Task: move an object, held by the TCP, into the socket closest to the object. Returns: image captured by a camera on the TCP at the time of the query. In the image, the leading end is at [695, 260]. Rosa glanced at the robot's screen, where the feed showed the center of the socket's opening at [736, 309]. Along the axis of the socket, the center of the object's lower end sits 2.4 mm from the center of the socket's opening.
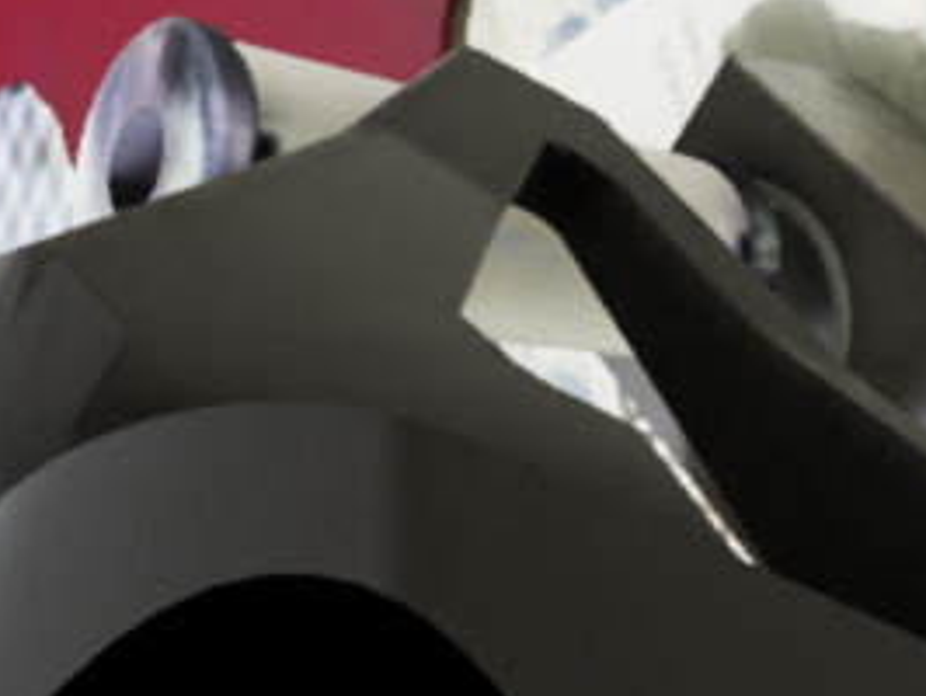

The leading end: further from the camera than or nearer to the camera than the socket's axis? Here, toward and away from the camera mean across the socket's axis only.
further

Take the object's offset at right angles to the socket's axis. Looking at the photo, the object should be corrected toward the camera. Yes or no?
Yes

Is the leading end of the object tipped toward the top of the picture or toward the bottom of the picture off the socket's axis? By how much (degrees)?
down, 6°

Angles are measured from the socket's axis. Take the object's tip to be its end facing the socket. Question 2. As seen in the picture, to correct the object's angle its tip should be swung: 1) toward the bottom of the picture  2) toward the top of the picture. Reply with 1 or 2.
2

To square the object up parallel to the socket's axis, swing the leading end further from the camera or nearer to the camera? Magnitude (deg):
nearer, 1°

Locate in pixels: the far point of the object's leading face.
[616, 261]

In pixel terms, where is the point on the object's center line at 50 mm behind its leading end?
[250, 182]

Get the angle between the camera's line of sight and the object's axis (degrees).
40°

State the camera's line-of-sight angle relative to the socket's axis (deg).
39°

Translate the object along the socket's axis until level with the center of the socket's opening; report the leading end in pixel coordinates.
[711, 260]
